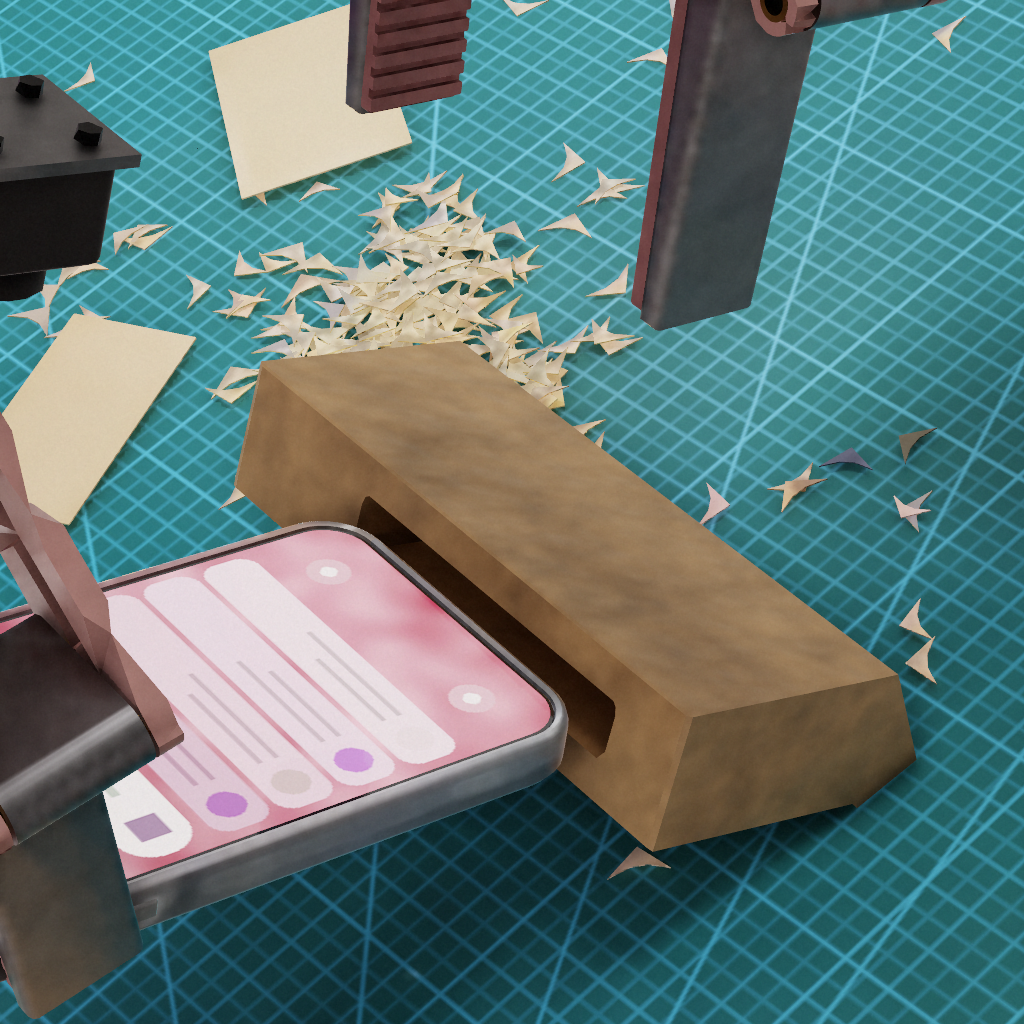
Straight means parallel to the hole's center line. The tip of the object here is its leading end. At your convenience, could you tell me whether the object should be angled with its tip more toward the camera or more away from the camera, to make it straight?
Away
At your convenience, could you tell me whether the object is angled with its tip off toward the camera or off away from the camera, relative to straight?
Toward
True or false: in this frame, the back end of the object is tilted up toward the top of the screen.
False
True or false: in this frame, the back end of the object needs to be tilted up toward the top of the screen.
True
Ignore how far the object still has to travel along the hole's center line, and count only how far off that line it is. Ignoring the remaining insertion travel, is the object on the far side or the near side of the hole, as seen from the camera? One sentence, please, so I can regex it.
It is on the far side.
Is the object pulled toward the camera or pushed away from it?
pushed
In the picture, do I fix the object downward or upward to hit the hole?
Fix it upward in the picture.
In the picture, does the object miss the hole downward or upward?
It misses downward in the picture.
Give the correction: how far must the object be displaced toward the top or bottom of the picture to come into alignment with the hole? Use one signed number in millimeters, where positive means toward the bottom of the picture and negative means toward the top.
-1.5 mm
